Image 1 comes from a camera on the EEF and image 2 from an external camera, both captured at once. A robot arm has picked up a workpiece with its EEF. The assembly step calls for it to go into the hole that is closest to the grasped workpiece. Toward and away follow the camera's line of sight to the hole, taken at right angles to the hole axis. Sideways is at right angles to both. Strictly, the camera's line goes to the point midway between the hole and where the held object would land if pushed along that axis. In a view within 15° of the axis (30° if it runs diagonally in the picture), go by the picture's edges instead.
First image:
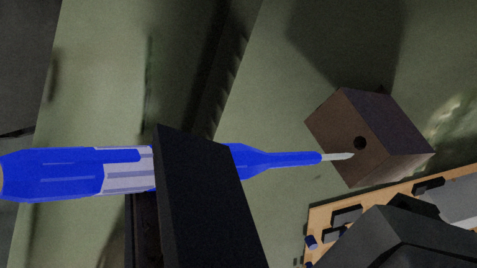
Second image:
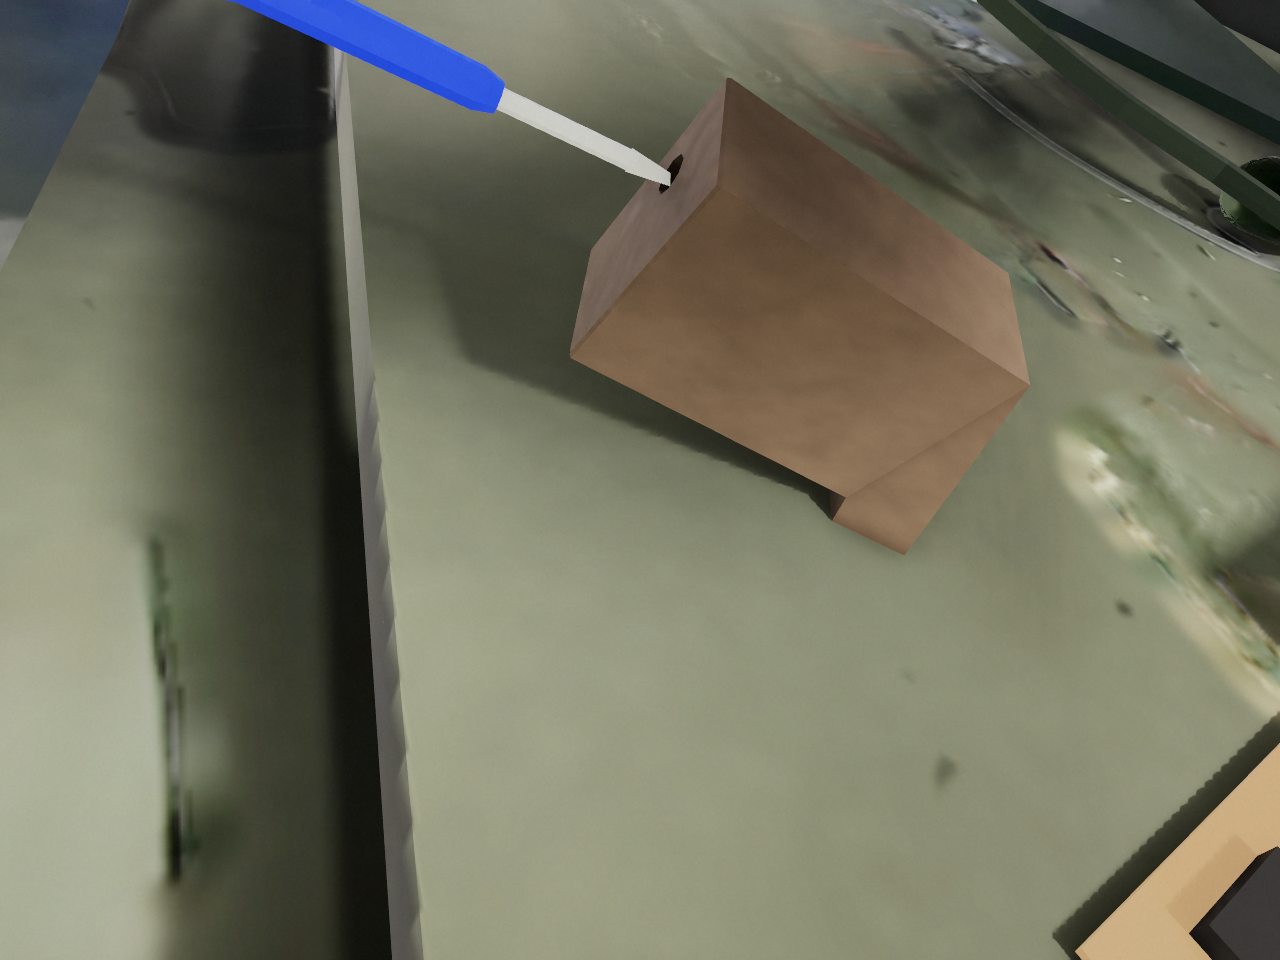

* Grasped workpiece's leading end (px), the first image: [352, 155]
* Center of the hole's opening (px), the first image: [359, 142]
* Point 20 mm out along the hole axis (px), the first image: [339, 143]
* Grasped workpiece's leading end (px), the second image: [670, 179]
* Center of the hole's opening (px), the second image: [670, 174]
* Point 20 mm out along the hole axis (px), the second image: [558, 102]
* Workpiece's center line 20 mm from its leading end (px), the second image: [546, 120]
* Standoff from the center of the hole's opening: 1.5 mm
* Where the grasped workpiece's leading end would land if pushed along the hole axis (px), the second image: [678, 184]
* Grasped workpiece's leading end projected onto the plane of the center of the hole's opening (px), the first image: [354, 155]
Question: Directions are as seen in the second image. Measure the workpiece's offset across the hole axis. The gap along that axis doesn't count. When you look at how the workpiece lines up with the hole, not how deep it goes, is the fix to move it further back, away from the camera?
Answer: Yes
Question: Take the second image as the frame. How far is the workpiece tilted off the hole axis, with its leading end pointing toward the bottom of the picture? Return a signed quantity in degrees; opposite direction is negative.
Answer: -6
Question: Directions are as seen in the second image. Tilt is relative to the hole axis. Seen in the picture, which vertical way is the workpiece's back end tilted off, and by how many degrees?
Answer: Down, 6°
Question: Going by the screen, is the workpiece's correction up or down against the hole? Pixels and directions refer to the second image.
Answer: The correction is up on the screen.
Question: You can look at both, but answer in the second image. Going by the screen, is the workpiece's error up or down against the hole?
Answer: The error is down on the screen.
